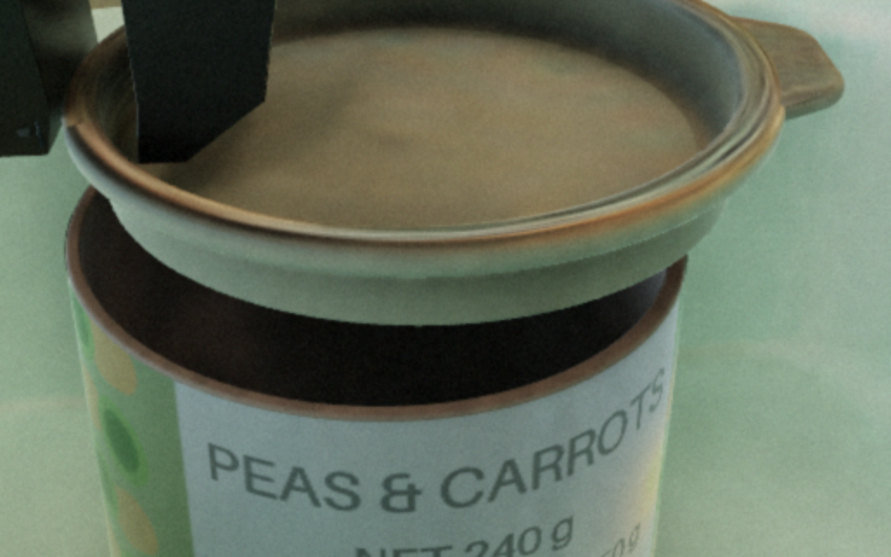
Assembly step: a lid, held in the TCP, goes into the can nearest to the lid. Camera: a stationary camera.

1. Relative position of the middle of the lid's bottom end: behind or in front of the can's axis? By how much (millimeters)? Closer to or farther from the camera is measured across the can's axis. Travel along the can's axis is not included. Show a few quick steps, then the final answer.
Bottom at [398, 147], can at [358, 213]
Gap along the axis ≈ 9.9 mm
Pushed straight in, it lands at [399, 232]
Its miss has a component of 18.3 px toward the viewer
Scale that way ≈ 5.2 px/mm
Offset = 18.3 / 5.2 = 3.5 mm
Answer: in front, 3.5 mm

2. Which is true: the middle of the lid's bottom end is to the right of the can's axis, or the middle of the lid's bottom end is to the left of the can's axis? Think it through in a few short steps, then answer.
Bottom at [398, 147], can at [358, 213]
Gap along the axis ≈ 9.9 mm
Pushed straight in, it lands at [399, 232]
Its miss has a component of 41.2 px to the right
Scale that way ≈ 9.85 px/mm
Offset = 41.2 / 9.85 = 4.2 mm
Answer: right

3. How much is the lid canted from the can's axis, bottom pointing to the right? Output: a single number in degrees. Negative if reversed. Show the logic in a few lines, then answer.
Bottom at [398, 147]
10 mm back along its center line: [395, 55]
If it were straight, that would be at [397, 55]
The difference has a component of 2.0 px to the left
At about 10.81 px/mm, that's 2.0 / 10.81 = 0.2 mm
Its upper end leans asin(0.2 / 10) = 1° that way, so its bottom points to the right
Answer: 1

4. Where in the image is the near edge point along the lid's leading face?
[408, 328]

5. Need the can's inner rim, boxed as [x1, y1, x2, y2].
[78, 90, 667, 403]

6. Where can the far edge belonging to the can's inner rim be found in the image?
[359, 89]

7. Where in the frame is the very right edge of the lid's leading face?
[722, 140]

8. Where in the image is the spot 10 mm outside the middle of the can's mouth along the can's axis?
[355, 130]

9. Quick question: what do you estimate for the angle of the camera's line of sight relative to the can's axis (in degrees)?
58°

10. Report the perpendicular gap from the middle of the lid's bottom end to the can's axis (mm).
5.5 mm
